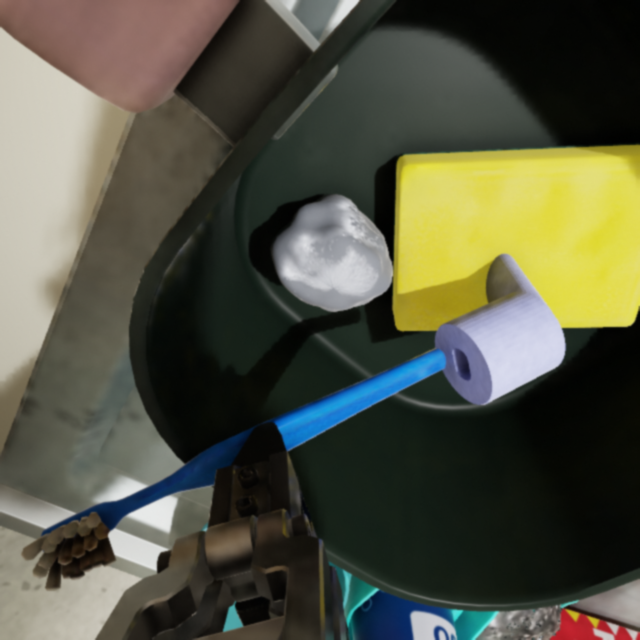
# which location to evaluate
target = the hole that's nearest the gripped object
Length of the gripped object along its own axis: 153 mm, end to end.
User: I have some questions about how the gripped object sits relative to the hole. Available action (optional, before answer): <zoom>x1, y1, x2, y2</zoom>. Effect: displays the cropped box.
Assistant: <zoom>340, 290, 480, 430</zoom>
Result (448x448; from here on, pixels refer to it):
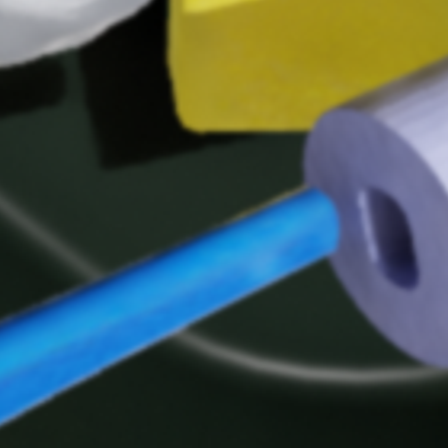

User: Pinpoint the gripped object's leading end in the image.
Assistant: (329, 213)

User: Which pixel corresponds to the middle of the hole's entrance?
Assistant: (389, 238)

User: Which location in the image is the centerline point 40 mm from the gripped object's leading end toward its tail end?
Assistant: (51, 349)

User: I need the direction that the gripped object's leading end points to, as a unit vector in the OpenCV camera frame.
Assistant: [0.88, -0.37, 0.29]

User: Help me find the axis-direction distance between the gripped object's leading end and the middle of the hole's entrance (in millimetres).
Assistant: 2.7 mm

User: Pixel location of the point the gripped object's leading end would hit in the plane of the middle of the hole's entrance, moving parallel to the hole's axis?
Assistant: (347, 205)

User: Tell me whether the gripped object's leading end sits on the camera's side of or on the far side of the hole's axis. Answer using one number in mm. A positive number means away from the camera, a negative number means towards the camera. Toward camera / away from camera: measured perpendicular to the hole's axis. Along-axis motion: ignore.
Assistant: 5.3

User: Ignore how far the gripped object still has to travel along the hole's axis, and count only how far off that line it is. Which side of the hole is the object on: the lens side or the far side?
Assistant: the far side

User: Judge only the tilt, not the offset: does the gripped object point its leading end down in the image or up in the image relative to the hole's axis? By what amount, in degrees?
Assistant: Up, 1°

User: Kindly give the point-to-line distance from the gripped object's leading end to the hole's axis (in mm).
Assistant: 7.8 mm
